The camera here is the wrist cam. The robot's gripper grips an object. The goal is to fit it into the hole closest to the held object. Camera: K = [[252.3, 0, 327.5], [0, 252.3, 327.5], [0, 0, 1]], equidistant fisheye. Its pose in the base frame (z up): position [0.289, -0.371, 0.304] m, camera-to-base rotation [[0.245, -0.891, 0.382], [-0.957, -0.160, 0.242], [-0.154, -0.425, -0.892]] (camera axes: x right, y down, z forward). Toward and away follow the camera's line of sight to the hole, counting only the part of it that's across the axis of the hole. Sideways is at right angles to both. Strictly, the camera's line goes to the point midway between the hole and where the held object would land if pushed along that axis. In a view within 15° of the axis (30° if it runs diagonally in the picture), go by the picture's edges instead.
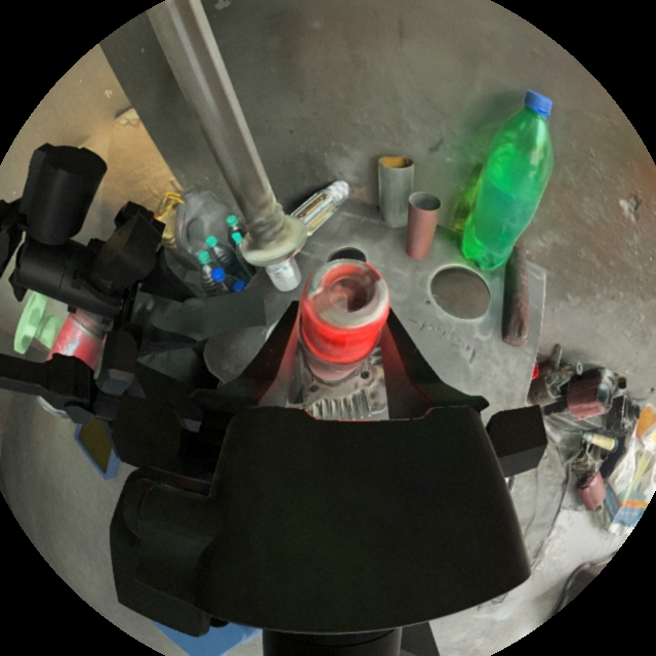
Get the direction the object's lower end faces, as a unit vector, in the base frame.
[0.10, 0.22, -0.97]
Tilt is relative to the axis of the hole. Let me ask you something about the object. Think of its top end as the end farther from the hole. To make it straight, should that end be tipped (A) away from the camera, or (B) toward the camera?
A
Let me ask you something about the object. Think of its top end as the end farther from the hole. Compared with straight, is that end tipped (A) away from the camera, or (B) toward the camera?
B
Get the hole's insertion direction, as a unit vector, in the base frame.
[0.00, 0.00, -1.00]
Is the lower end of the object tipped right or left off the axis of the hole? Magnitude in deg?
7° left
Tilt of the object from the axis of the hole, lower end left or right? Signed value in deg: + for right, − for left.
-7
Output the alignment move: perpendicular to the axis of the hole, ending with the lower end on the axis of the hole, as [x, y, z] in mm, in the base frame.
[0.5, -0.1, 0.0]
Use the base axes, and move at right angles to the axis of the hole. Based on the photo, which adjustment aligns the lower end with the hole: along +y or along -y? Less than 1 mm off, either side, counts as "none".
none
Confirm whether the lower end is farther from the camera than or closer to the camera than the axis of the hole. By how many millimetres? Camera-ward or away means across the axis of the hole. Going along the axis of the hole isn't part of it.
0.4 mm closer
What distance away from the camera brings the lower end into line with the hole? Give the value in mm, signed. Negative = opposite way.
0.4
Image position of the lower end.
[332, 356]
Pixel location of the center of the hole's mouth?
[334, 359]
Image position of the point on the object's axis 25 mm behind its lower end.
[333, 350]
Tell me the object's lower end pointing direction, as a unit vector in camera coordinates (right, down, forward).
[-0.03, 0.29, 0.96]
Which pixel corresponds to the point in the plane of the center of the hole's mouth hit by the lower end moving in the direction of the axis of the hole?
[333, 360]
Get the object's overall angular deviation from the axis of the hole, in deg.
14
